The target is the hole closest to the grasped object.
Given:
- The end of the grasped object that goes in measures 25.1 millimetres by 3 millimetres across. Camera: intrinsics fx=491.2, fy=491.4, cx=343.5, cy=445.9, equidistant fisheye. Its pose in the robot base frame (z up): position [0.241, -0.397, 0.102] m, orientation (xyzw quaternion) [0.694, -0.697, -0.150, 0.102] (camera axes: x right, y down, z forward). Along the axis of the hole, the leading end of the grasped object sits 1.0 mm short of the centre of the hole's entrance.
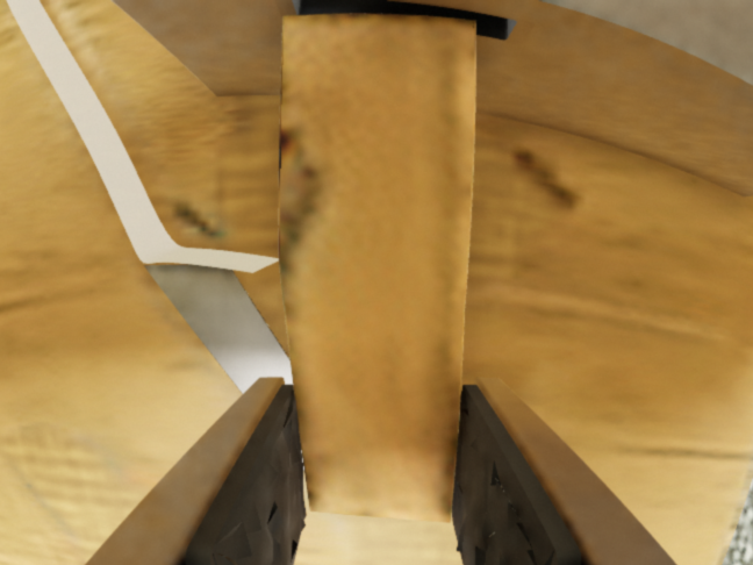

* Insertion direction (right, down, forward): [0.09, -0.93, -0.36]
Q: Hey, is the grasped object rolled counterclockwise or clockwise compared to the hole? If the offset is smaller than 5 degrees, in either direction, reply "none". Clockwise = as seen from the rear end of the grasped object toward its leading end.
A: none
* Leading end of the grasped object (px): (379, 15)
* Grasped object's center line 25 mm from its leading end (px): (380, 189)
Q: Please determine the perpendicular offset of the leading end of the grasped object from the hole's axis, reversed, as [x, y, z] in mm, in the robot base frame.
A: [-0.3, -3.1, -0.6]
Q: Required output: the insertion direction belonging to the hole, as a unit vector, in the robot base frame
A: [0.99, -0.11, 0.00]
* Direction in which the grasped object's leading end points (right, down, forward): [-0.01, -0.89, -0.47]
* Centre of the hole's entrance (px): (403, 13)
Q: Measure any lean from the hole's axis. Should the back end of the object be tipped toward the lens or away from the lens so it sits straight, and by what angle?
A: Toward the lens, 7°
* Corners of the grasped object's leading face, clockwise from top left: (282, 15), (476, 16), (472, 23), (286, 22)
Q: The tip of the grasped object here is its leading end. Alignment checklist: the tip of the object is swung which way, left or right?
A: left
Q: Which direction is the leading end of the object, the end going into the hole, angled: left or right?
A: left
